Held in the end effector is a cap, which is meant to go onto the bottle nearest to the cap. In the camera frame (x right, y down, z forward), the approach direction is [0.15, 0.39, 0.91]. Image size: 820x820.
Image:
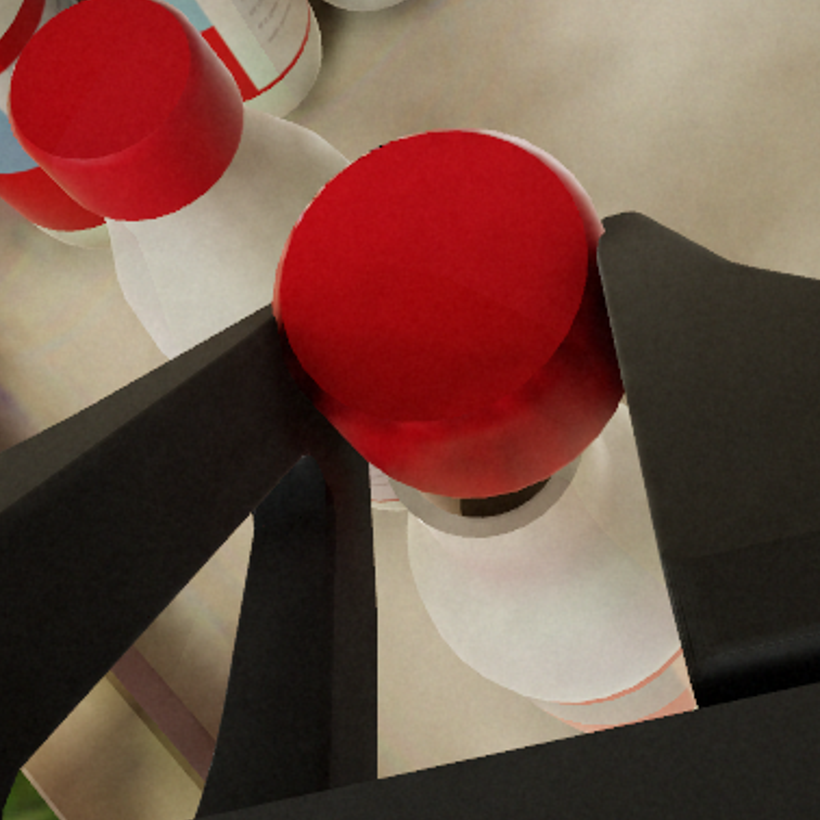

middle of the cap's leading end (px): [479, 342]
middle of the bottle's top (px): [482, 433]
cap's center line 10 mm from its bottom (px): [447, 293]
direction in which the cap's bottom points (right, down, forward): [0.19, 0.42, 0.89]
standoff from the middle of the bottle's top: 33.6 mm
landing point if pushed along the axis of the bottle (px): [544, 451]
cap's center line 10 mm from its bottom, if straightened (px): [452, 297]

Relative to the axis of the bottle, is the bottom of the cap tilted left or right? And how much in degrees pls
right, 2°

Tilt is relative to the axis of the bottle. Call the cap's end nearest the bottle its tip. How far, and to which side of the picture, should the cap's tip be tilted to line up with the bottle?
2° to the left

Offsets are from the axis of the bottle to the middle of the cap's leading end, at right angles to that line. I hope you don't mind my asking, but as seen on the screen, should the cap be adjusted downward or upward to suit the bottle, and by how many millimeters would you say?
Upward, 2.1 mm

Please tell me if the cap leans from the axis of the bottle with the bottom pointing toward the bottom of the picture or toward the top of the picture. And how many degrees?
down, 2°

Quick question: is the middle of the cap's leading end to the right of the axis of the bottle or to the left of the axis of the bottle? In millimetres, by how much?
right, 6.5 mm

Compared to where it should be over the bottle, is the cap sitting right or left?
right
